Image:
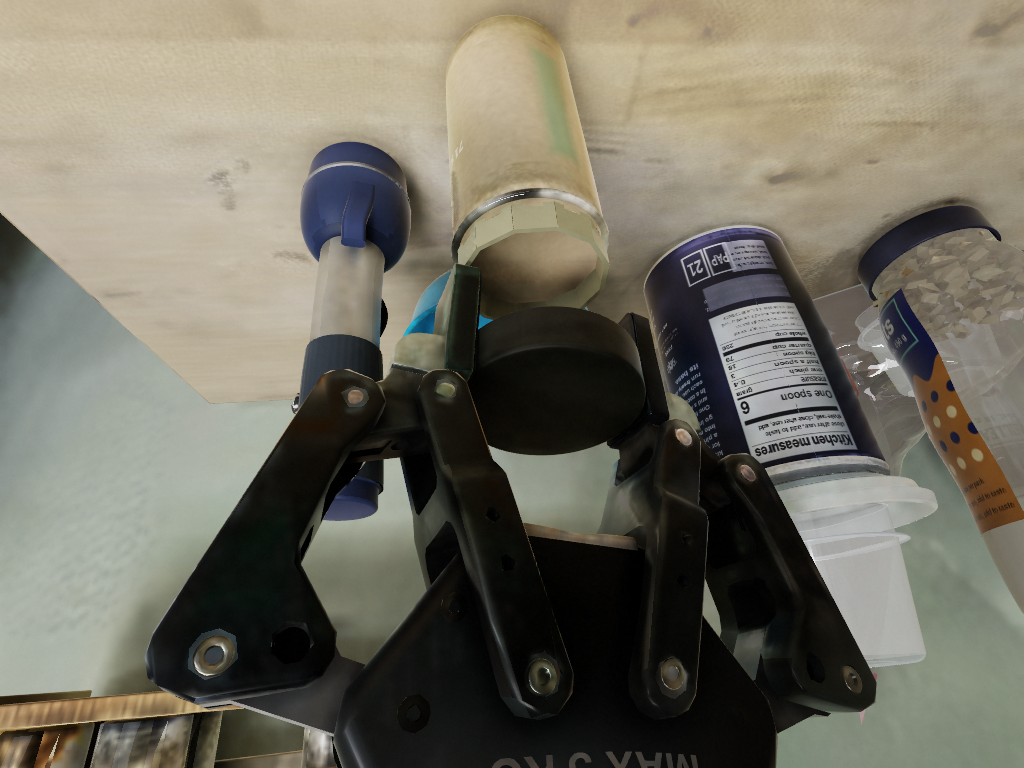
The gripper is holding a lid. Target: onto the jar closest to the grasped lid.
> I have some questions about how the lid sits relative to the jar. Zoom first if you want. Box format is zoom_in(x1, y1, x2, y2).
zoom_in(410, 180, 700, 470)
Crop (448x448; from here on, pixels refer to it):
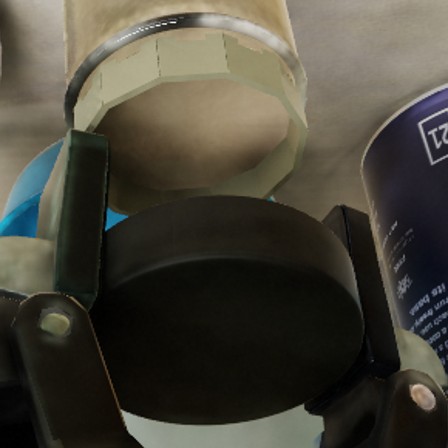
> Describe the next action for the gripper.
Tilt the lid's tail end 2° to the right and 10° further from the camera, pivoting on its leading end. Move the lid 0.7 mm to the left and 5.1 mm nearer to the camera. Then slide it straight on.
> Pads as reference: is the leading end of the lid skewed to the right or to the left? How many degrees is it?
right, 1°
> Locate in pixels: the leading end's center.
[211, 294]
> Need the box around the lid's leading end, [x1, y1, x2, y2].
[71, 191, 352, 372]
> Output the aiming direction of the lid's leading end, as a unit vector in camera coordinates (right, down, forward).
[-0.01, -0.79, 0.62]
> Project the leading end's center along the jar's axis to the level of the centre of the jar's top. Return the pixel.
[196, 173]
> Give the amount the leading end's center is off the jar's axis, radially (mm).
5.1 mm
